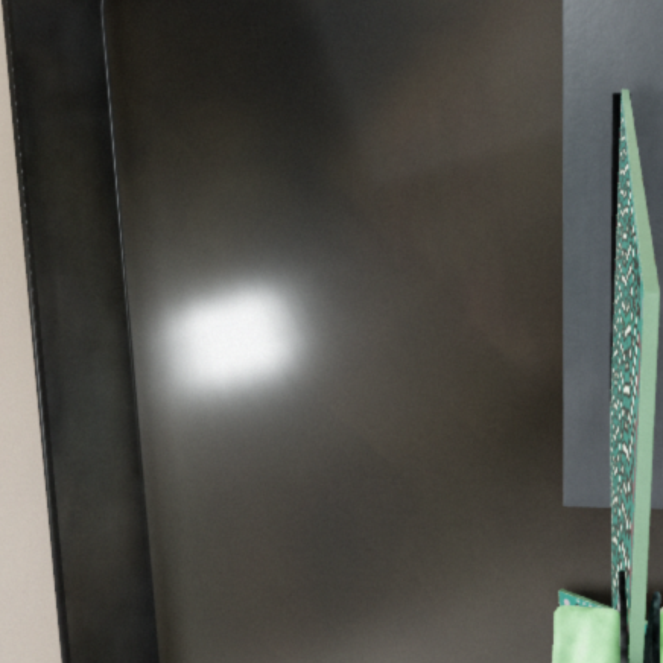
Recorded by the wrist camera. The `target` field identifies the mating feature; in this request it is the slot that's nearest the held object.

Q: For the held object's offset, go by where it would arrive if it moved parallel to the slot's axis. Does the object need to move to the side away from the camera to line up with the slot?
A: Yes

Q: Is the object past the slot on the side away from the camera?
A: No

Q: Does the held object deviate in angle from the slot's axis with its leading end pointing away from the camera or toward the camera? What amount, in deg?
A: toward, 1.1°

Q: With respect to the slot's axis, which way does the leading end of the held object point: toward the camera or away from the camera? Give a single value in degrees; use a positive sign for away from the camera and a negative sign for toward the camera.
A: -1.1

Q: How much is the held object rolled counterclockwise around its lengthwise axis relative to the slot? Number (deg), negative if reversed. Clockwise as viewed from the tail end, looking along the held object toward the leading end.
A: -1.4
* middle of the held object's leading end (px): [618, 262]
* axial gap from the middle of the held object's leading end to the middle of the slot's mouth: 12 mm
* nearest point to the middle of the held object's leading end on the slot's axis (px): [620, 280]
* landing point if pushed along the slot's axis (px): [618, 246]
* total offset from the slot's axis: 4 mm
